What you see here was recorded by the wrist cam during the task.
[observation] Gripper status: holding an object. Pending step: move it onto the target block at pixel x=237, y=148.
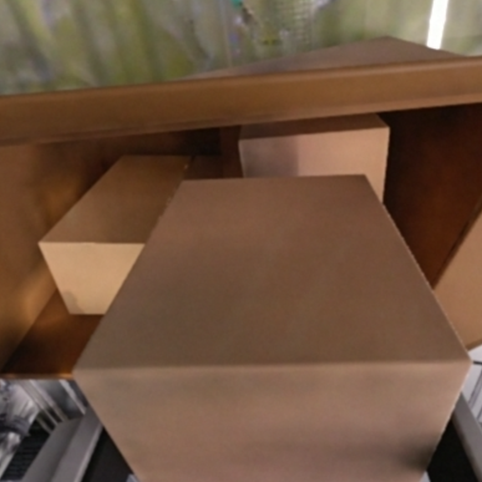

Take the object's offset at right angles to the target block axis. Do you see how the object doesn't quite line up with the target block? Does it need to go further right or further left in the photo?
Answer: It needs to go further left.
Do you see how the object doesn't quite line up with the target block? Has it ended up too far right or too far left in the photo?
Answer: It's ended up too far right.
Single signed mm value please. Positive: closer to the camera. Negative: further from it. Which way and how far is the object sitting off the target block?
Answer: 3.9
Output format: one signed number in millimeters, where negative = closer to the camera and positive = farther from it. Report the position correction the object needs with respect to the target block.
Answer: 3.9
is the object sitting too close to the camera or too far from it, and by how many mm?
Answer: too close to the camera, 3.9 mm
